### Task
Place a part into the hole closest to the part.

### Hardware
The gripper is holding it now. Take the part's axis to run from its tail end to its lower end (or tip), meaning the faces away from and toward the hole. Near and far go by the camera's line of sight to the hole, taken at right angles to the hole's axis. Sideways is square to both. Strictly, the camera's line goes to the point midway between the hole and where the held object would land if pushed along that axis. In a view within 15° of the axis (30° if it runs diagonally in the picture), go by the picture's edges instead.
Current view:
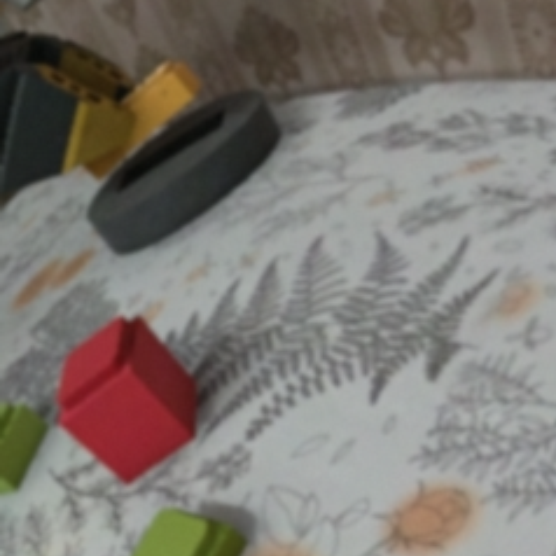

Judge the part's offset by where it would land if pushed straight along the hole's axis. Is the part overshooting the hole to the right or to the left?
left

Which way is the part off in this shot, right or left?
It's off to the left.

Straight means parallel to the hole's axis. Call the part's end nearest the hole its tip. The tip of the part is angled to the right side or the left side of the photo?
It is angled to the right side.

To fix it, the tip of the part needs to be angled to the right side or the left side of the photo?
It needs to be angled to the left side.
